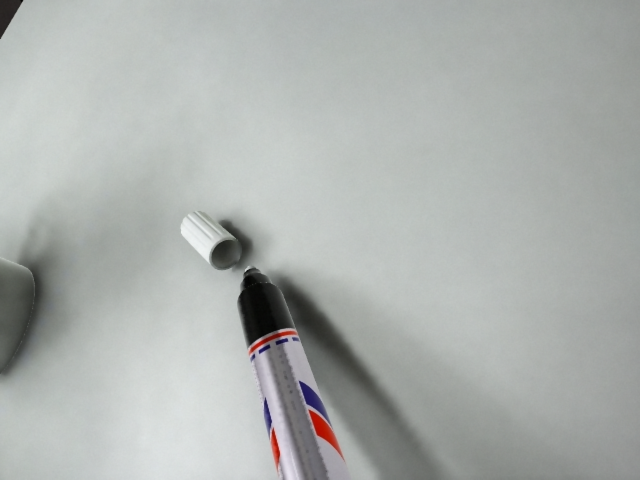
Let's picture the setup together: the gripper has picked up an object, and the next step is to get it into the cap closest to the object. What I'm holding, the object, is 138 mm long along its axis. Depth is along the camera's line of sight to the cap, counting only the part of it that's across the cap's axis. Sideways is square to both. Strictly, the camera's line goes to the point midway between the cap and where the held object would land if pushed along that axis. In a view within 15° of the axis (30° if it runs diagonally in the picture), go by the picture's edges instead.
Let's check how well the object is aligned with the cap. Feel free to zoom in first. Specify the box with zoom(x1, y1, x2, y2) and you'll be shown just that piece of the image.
zoom(160, 190, 320, 350)
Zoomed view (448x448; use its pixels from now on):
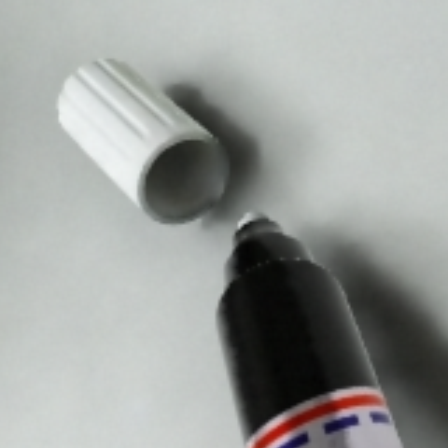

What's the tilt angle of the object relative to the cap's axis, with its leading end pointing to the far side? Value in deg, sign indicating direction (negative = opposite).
10.5

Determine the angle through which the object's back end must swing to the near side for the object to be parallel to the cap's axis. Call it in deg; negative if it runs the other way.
-10.5

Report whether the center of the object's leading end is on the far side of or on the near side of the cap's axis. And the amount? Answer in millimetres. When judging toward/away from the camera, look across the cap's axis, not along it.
far side, 0.7 mm
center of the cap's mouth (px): [185, 180]
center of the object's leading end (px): [251, 216]
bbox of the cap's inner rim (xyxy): [144, 139, 224, 219]
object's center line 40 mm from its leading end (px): [312, 415]
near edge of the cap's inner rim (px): [158, 155]
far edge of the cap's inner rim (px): [210, 203]
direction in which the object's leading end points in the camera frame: [-0.26, -0.48, 0.84]
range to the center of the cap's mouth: 21.6 cm
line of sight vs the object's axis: 32.9 degrees
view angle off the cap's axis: 37.3 degrees
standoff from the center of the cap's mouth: 14.1 mm
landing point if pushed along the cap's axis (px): [200, 170]
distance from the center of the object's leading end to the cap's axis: 2.4 mm
